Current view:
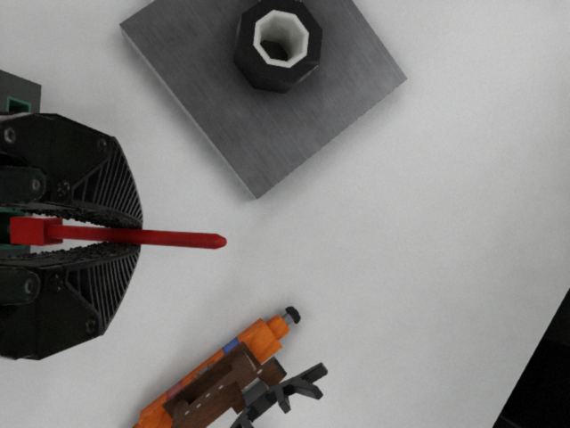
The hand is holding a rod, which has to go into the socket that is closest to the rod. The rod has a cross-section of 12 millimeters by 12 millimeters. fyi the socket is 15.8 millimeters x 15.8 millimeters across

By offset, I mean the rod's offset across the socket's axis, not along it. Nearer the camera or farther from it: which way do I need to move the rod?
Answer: Farther from it.
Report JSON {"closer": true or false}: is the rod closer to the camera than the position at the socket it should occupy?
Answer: {"closer": true}
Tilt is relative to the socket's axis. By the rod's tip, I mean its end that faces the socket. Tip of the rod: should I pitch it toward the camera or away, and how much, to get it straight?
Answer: Toward, 4°
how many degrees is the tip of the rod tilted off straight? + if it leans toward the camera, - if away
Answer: -4°
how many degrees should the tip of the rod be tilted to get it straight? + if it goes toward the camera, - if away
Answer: +4°
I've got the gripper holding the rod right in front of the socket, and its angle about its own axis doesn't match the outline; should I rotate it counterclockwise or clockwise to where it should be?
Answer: Rotate it 5° clockwise.
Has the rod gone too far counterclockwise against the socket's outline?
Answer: Yes
